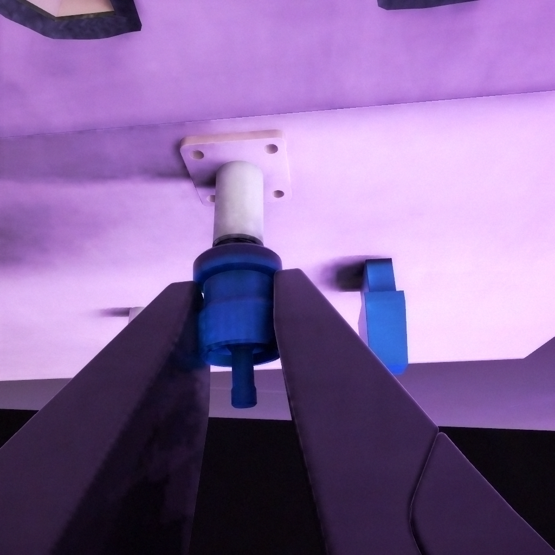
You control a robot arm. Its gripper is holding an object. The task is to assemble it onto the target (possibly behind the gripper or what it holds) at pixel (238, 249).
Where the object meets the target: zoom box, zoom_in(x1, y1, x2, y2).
zoom_in(140, 180, 390, 430)
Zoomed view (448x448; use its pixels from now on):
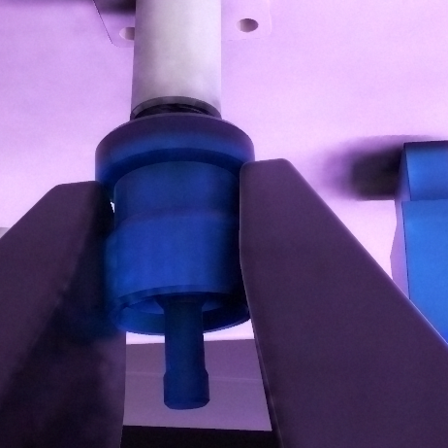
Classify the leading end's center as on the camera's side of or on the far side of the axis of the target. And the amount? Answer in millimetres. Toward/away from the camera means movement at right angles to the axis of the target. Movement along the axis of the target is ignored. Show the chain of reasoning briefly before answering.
Leading end at [175, 150], target at [175, 125]
Gap along the axis ≈ 3.5 mm
Pushed straight on, it lands at [175, 115]
Its miss has a component of 10.0 px towards the camera
Scale that way ≈ 5.51 px/mm
Offset = 10.0 / 5.51 = 1.8 mm
So: camera's side, 1.8 mm
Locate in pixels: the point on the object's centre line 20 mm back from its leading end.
[186, 381]
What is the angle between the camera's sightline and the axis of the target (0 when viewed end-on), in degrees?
61°
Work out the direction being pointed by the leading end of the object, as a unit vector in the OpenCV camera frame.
[-0.08, -0.90, 0.44]
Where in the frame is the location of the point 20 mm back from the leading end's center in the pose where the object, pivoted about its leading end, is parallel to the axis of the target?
[170, 382]
